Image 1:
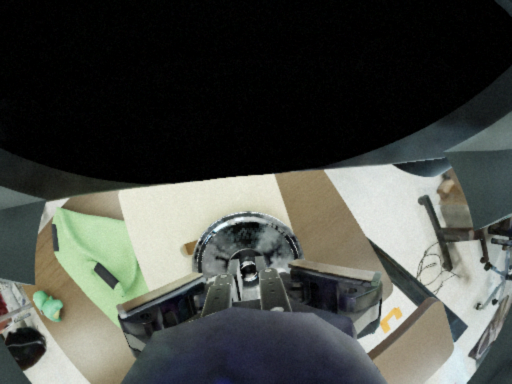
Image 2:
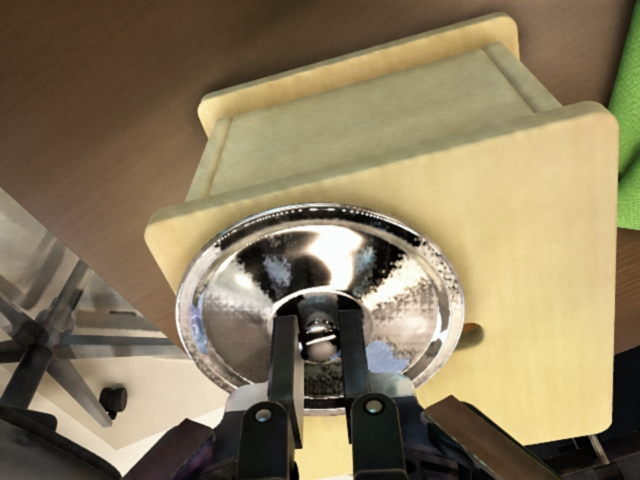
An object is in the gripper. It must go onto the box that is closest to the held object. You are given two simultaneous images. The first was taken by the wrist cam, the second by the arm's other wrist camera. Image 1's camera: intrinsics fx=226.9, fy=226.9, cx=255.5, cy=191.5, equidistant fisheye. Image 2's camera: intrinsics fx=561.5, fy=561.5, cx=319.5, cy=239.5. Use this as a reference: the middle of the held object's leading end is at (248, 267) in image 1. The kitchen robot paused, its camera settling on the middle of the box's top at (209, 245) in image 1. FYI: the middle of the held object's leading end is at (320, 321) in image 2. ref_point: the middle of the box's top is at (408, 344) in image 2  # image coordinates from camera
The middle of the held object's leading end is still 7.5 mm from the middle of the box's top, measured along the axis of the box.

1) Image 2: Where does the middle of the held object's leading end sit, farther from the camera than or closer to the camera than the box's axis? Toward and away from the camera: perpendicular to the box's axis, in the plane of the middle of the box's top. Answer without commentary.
Closer
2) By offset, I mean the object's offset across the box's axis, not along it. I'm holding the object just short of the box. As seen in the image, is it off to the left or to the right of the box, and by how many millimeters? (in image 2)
To the left, 31 mm
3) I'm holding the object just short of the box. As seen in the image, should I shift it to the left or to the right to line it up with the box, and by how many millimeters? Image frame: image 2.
To the right, 31 mm
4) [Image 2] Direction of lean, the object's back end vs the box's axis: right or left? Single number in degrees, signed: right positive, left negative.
0
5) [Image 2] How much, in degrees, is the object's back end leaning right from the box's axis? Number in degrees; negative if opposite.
0
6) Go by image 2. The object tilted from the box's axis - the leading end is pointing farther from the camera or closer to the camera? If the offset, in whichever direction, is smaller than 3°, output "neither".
neither
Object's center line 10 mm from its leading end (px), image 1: (248, 270)
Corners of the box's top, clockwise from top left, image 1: (115, 190), (262, 138), (312, 293), (168, 334)
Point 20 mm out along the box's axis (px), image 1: (206, 250)
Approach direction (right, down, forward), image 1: [-0.05, 0.05, 1.00]
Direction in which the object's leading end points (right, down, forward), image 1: [-0.05, 0.07, 1.00]
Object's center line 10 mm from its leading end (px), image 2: (320, 342)
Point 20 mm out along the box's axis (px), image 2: (416, 387)
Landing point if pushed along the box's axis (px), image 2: (320, 306)
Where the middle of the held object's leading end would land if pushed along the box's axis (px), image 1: (248, 265)
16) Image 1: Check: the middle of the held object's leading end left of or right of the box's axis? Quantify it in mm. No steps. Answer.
Right, 34 mm
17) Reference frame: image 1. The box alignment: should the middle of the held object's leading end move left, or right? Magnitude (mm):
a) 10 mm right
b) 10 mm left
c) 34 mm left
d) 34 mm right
c
